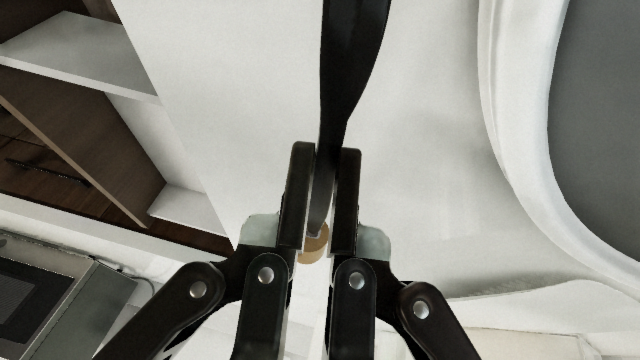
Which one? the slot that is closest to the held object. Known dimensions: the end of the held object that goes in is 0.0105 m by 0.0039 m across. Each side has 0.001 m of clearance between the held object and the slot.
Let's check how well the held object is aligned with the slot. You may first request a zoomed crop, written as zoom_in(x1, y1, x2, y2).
zoom_in(260, 160, 360, 260)
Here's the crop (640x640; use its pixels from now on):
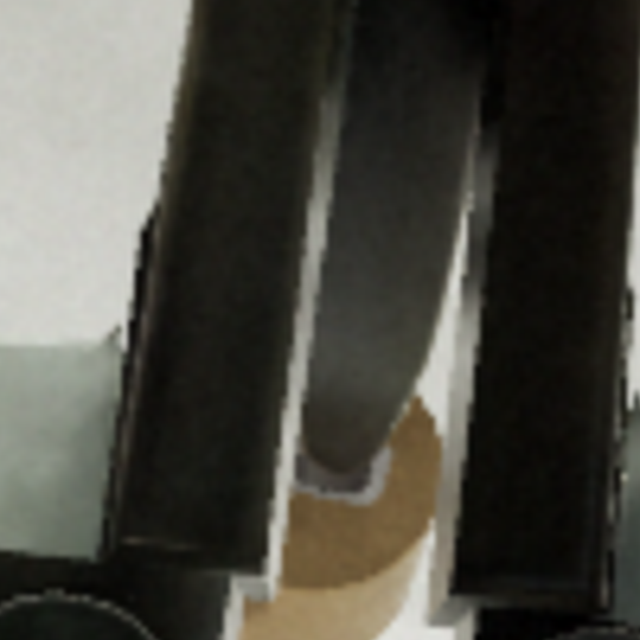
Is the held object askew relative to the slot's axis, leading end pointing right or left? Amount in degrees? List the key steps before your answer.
Leading end at (340, 460)
50 mm back along its center line: (377, 207)
If it were straight, that would be at (389, 203)
The difference has a component of 11.6 px left
At about 13.19 px/mm, that's 11.6 / 13.19 = 0.9 mm
Its rear end leans asin(0.9 / 50) = 1° that way, so its leading end points right
=> right, 1°
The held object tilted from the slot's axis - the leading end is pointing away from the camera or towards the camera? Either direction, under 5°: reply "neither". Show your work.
If it were straight, the held object would be seen about 23° from end-on
It's seen about 22° from end-on
Its rear end leans 23 - 22 = 1° towards the camera, so its leading end points away from the camera
=> neither
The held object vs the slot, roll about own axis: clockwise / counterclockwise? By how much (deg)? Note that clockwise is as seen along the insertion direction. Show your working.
Across its leading end, its midline runs from (320, 461) to (360, 460)
Matched to the slot, that would run from (320, 455) to (359, 466)
So it's rolled about 18° counterclockwise
=> counterclockwise, 18°
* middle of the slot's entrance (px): (311, 459)
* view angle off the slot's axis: 23°
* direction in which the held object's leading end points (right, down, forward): [-0.08, 0.55, 0.83]
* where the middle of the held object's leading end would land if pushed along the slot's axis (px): (339, 467)
